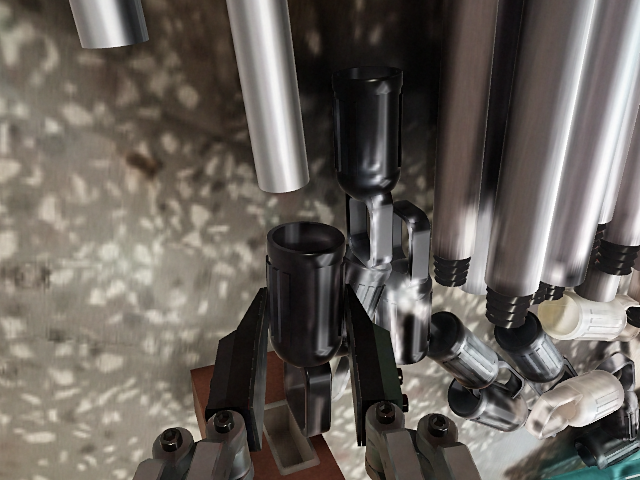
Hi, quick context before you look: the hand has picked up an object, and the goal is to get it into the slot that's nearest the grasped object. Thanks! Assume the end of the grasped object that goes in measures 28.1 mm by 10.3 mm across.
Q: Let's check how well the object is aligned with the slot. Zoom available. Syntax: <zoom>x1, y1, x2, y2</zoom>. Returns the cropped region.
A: <zoom>150, 150, 480, 480</zoom>
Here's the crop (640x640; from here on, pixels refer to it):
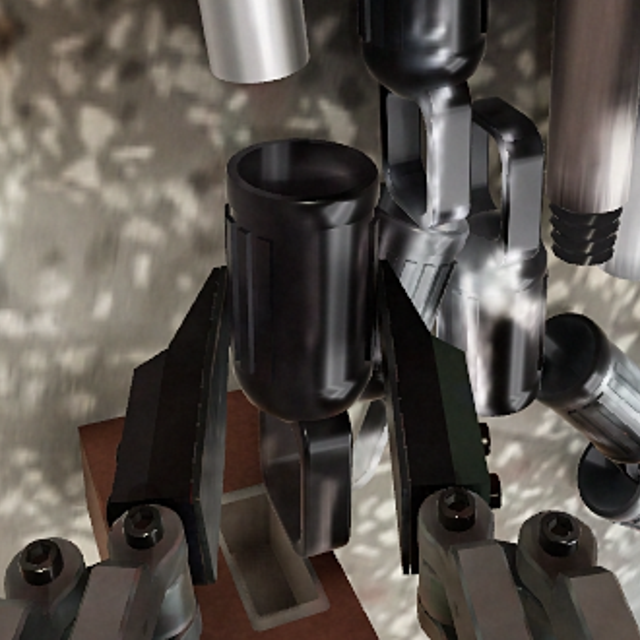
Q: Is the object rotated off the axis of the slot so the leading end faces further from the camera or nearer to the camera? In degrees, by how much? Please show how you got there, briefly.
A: Leading end at (302, 521)
50 mm back along its center line: (309, 322)
If it were straight, that would be at (306, 325)
The difference has a component of 3.3 px further from the camera
At about 3.03 px/mm, that's 3.3 / 3.03 = 1.1 mm
Its rear end leans asin(1.1 / 50) = 1° that way, so its leading end points nearer to the camera
So: 1° nearer
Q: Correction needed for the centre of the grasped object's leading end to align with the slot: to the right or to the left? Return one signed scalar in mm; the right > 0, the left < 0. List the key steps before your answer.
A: Leading end at (302, 521), slot at (263, 550)
Gap along the axis ≈ 4.8 mm
Pushed straight in, it lands at (302, 538)
Its miss has a component of 38.9 px to the right
Scale that way ≈ 4.71 px/mm
Offset = 38.9 / 4.71 = 8.3 mm
So: -8.3
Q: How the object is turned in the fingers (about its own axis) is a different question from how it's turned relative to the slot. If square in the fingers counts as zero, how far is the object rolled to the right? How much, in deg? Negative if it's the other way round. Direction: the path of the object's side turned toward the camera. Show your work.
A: Across its leading end, its midline runs from (280, 527) to (324, 515)
Square in the fingers, that would run from (279, 521) to (326, 521)
So it's rolled about 21° to the right
So: 21
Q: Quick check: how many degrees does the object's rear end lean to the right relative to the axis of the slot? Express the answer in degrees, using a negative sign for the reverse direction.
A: 1
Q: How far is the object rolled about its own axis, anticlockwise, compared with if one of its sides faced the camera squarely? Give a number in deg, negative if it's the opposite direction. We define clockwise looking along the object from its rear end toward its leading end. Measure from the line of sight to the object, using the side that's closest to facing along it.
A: 23
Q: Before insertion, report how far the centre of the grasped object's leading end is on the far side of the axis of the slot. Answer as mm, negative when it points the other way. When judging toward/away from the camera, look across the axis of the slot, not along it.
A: 3.3
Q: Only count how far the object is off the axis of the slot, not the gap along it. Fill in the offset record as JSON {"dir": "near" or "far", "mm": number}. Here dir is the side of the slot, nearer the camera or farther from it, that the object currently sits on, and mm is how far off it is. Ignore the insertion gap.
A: {"dir": "far", "mm": 3.3}
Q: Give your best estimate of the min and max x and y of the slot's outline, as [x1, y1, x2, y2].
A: [211, 491, 321, 618]
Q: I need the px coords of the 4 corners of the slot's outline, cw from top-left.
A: (211, 507), (269, 491), (321, 598), (256, 618)
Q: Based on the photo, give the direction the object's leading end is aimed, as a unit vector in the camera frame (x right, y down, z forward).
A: [-0.04, 0.91, 0.42]
